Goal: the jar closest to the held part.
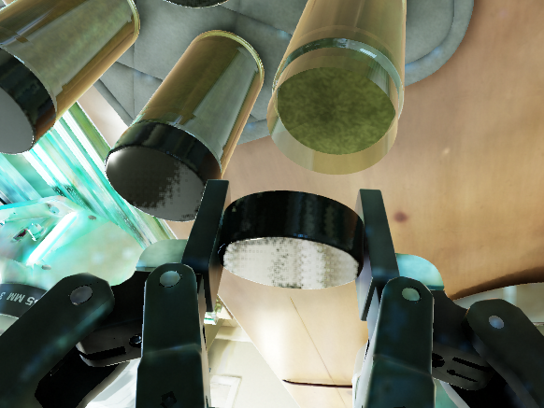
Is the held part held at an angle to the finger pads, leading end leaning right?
yes
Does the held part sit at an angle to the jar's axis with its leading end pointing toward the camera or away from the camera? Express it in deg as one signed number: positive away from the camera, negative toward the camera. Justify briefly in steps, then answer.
If it were straight, the held part would be seen about 52° from end-on
It's seen about 64° from end-on
Its back end leans 64 - 52 = 12° away from the camera, so its leading end points toward the camera
Final answer: -12
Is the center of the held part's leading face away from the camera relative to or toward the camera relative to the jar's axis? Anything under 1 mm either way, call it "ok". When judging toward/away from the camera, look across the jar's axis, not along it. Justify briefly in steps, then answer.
Leading end at x=293, y=225, jar at x=333, y=110
Gap along the axis ≈ 30.1 mm
Pushed straight on, it lands at x=308, y=162
Its miss has a component of 56.4 px away from the camera
Scale that way ≈ 2.29 px/mm
Offset = 56.4 / 2.29 = 24.6 mm
Final answer: away
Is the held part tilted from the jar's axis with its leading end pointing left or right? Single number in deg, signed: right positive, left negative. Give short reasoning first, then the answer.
Leading end at x=293, y=225
10 mm back along its center line: x=290, y=255
If it were straight, that would be at x=286, y=251
The difference has a component of 4.2 px right
At about 3.32 px/mm, that's 4.2 / 3.32 = 1.3 mm
Its back end leans asin(1.3 / 10) = 7° that way, so its leading end points left
Final answer: -7
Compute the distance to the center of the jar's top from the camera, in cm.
13.2 cm
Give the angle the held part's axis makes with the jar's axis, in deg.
14°
